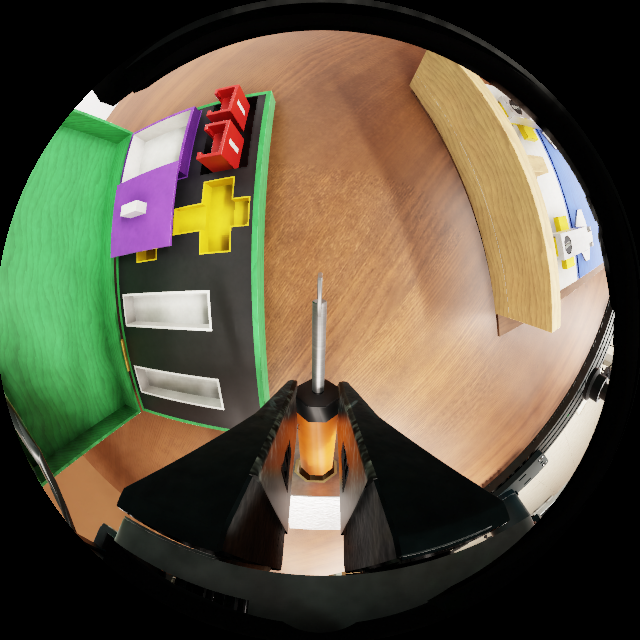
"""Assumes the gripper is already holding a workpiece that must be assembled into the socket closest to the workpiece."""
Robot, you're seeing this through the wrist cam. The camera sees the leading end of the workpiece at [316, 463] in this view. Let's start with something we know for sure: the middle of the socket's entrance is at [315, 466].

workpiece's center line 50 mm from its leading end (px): [317, 407]
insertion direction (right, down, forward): [-0.01, 0.98, 0.21]
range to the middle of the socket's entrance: 14.3 cm
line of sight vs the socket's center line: 40°
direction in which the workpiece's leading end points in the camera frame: [-0.02, 0.92, 0.39]
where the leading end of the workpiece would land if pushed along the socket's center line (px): [316, 465]
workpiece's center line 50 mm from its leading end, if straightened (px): [317, 394]
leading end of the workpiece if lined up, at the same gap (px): [315, 464]

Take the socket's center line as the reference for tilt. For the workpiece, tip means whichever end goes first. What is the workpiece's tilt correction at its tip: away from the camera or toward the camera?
The tip needs 11° toward the camera.
